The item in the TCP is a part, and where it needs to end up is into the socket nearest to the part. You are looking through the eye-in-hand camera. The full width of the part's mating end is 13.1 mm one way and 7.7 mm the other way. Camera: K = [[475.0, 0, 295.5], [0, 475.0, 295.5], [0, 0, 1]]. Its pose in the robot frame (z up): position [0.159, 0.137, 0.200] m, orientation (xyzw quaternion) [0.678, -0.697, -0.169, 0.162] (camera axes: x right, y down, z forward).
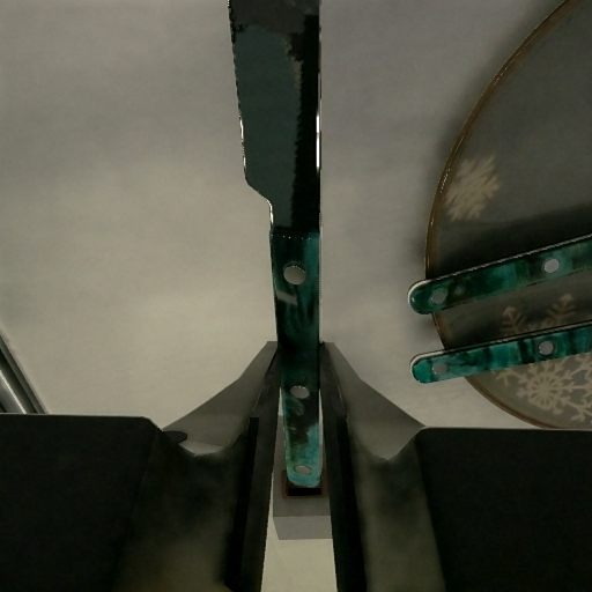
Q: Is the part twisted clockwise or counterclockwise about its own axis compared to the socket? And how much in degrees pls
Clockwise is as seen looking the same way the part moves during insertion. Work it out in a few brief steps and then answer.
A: Across its leading end, its midline runs from (295, 476) to (315, 480)
Matched to the socket, that would run from (294, 478) to (315, 478)
So it's rolled about 13° clockwise
Final answer: Clockwise, 13 degrees
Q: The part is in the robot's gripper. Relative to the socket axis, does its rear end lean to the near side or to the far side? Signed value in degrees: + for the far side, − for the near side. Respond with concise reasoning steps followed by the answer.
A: Leading end at (305, 478)
50 mm back along its center line: (302, 400)
If it were straight, that would be at (303, 431)
The difference has a component of 32.1 px to the far side
At about 2.89 px/mm, that's 32.1 / 2.89 = 11.1 mm
Its rear end leans asin(11.1 / 50) = 13° that way, so its leading end points to the near side
Final answer: 13
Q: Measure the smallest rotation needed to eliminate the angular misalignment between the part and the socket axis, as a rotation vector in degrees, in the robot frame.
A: [0, -13, 0]
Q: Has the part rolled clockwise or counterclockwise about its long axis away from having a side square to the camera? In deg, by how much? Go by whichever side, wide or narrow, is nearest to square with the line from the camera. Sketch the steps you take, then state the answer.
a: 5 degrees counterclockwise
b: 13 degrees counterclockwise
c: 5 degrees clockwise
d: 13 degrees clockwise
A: Across its leading end, its midline runs from (295, 476) to (315, 480)
Square to the camera, that would run from (294, 478) to (315, 478)
So it's rolled about 13° clockwise
Final answer: d
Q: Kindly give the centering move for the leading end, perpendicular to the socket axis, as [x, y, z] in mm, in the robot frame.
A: [-0.8, 0.5, 1.6]
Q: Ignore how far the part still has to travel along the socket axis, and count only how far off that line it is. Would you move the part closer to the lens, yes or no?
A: Yes
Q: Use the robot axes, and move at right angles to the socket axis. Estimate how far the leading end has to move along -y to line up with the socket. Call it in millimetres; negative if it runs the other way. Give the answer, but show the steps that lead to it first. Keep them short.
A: Move right ≈ -0.5 mm, along [0.01, -1.00, -0.02]
Move to the far side ≈ -1.8 mm, along [0.43, 0.02, -0.90]
y: -0.5 × -1.0 + -1.8 × 0.02 = 0.5 mm
Final answer: -0.5
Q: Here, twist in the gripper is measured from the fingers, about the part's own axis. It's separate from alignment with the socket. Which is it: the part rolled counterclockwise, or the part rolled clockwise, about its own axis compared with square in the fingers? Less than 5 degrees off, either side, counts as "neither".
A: Clockwise
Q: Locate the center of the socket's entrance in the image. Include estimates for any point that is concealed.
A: (304, 483)
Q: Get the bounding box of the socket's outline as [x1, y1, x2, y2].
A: [285, 471, 323, 496]
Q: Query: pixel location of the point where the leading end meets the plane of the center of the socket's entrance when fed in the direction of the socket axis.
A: (305, 479)
